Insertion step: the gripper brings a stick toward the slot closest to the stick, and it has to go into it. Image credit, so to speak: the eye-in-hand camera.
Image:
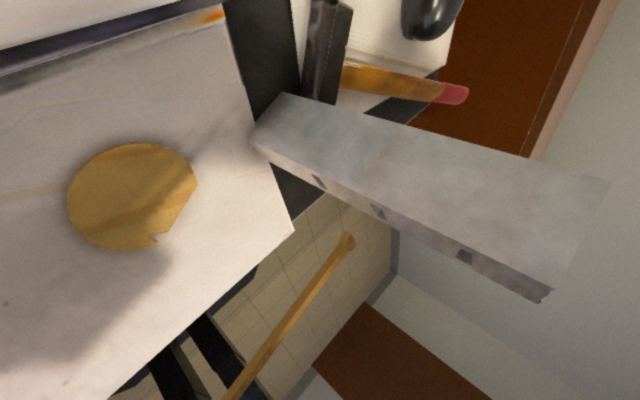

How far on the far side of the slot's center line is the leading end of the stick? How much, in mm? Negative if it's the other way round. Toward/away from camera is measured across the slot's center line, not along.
-0.6
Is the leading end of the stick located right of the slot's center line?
no
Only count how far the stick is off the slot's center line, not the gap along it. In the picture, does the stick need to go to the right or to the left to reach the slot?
It needs to go to the right.
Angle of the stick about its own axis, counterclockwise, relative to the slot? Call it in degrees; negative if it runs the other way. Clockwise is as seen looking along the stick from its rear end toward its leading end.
-1
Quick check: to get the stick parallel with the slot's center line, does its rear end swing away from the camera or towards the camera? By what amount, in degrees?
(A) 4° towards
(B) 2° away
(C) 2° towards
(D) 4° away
D
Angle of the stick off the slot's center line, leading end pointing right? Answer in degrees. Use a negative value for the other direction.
1
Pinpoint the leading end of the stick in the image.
(351, 237)
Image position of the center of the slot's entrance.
(378, 212)
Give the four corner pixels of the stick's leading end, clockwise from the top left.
(345, 230), (351, 233), (357, 244), (351, 240)
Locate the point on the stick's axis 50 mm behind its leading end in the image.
(272, 344)
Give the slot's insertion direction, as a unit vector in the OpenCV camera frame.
[0.60, -0.78, 0.18]
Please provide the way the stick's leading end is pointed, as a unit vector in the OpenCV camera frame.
[0.61, -0.75, 0.24]
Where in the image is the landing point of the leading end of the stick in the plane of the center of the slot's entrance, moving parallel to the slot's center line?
(372, 207)
